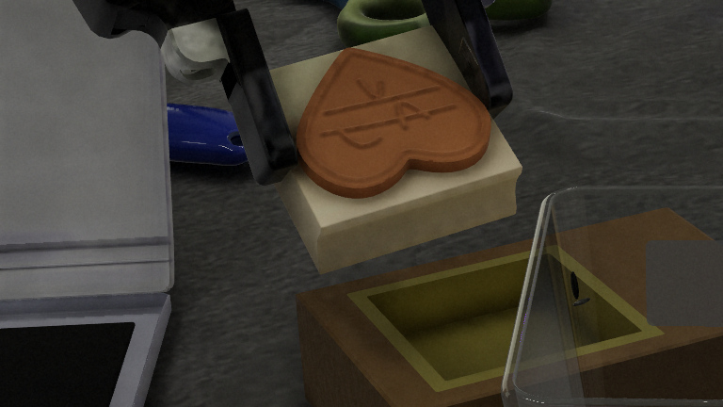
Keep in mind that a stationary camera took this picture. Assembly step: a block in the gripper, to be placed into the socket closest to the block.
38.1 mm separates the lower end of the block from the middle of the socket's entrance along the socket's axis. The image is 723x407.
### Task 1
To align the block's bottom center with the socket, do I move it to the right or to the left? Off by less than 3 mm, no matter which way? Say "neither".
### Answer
Right
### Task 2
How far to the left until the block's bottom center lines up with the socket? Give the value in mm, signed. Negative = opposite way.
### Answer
-27.9
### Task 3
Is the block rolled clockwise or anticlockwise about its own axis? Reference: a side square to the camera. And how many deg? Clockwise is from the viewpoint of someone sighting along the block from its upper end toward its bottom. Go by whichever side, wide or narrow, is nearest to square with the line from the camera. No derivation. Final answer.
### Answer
26 degrees anticlockwise
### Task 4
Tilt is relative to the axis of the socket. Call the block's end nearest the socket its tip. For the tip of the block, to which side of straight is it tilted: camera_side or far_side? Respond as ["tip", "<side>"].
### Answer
["tip", "far_side"]
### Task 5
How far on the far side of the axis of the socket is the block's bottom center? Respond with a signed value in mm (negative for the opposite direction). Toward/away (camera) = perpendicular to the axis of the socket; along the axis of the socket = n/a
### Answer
6.6
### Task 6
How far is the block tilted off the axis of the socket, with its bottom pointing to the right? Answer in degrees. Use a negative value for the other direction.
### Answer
-6
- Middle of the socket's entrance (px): (500, 313)
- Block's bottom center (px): (377, 169)
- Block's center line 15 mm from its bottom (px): (380, 128)
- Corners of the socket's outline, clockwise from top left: (366, 296), (549, 253), (642, 331), (445, 381)
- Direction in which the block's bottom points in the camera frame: [-0.03, 0.64, 0.77]
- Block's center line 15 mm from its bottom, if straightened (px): (373, 112)
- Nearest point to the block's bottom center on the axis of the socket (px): (492, 172)
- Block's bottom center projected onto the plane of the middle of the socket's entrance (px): (388, 308)
